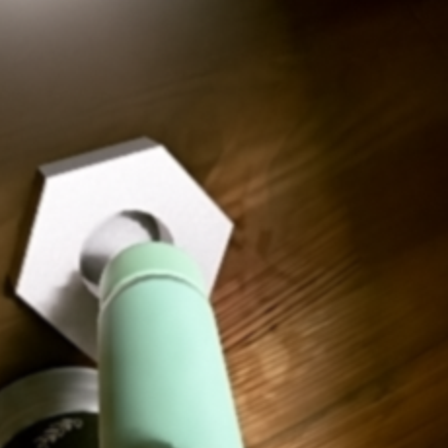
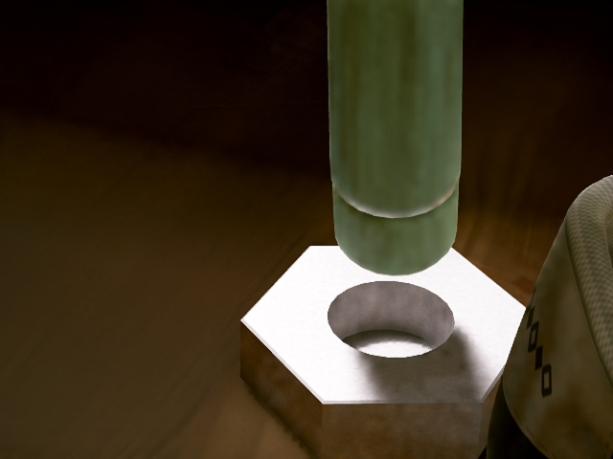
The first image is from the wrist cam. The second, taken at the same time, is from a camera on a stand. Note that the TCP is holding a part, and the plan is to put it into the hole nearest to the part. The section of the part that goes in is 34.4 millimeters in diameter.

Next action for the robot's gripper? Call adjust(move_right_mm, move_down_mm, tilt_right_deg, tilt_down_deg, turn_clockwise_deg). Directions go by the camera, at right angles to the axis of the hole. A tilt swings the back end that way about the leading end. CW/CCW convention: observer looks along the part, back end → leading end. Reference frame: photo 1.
adjust(0.3, 0.3, 14, -6, 0)
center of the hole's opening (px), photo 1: (128, 258)
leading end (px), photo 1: (151, 285)
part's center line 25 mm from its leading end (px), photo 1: (155, 323)
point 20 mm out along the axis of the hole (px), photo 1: (143, 276)
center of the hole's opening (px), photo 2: (390, 317)
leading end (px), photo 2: (395, 232)
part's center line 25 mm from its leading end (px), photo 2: (395, 172)
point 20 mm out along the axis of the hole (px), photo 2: (394, 262)
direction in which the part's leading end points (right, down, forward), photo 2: [0.04, 0.66, 0.75]
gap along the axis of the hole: 30.3 mm
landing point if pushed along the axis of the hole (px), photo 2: (389, 317)
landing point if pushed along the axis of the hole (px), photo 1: (127, 257)

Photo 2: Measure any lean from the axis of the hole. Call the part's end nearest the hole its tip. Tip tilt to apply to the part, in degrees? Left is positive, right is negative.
+3°

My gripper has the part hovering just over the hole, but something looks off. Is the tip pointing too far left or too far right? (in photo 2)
Too far right.
